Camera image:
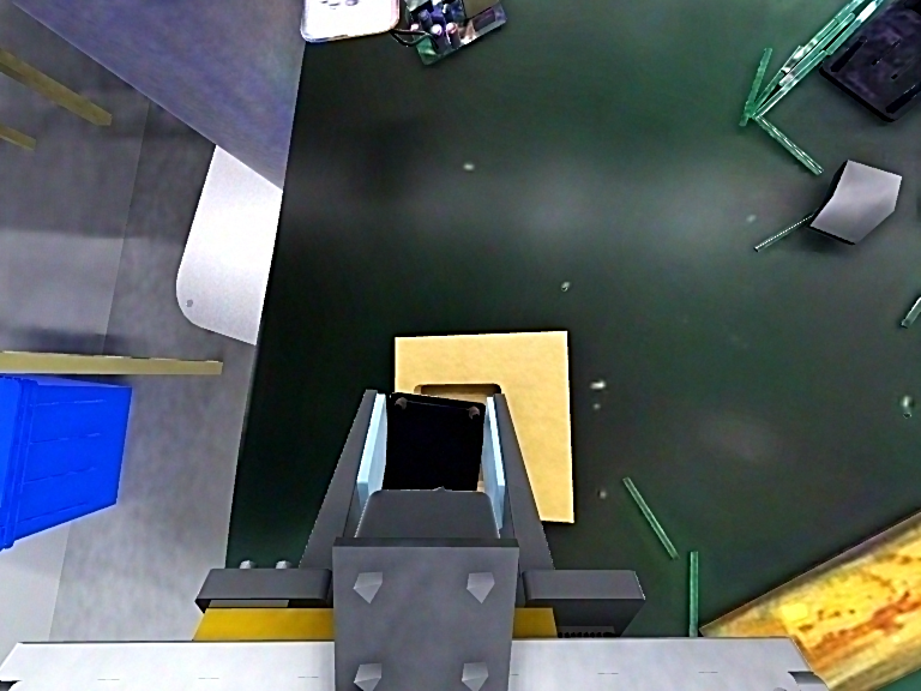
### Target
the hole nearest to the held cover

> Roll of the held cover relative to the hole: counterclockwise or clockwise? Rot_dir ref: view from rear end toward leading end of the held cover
clockwise
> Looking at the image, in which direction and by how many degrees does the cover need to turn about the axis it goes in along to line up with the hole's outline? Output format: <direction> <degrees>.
counterclockwise 9.0
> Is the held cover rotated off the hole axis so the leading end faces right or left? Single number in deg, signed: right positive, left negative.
-15.1
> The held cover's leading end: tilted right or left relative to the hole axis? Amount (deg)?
left, 15.1 deg
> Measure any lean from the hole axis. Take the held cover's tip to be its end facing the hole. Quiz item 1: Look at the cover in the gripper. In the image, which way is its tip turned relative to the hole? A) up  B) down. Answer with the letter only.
A
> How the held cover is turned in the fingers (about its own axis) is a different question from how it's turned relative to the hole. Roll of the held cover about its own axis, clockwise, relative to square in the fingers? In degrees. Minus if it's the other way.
6.0
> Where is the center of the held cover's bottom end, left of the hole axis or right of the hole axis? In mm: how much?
left, 4 mm
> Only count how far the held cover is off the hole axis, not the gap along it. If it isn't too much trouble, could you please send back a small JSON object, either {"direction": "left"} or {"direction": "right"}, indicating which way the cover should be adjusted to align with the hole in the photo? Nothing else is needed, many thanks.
{"direction": "right"}
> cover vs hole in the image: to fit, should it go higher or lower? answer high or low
high
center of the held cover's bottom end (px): [432, 451]
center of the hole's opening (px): [456, 434]
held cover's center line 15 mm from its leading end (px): [430, 461]
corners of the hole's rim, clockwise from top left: [413, 384], [501, 383], [503, 488], [413, 483]
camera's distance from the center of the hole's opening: 18.3 cm
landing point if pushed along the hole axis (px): [448, 440]
